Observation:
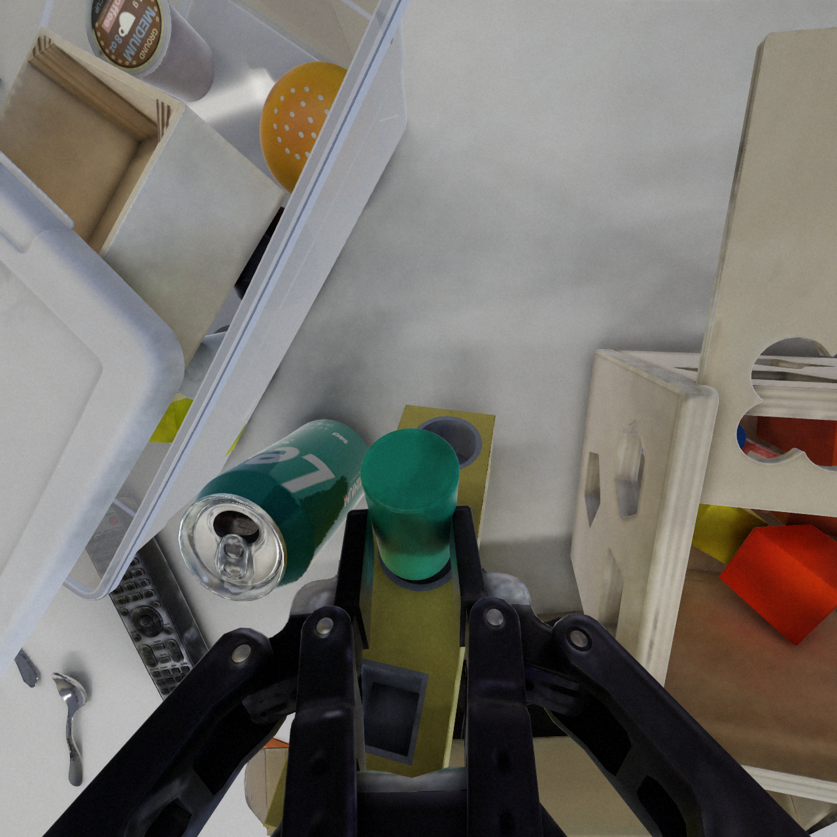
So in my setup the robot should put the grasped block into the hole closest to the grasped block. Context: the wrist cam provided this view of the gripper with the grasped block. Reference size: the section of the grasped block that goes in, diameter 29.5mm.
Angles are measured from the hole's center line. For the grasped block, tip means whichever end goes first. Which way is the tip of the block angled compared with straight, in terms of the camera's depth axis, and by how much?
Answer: Away from the camera, 5°
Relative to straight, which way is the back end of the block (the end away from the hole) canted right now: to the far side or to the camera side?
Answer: Camera side
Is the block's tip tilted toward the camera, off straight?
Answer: No.
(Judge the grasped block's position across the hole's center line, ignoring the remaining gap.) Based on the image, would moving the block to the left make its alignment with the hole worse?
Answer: Yes
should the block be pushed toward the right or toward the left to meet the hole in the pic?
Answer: toward the right
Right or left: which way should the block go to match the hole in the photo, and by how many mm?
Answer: Right, 2 mm
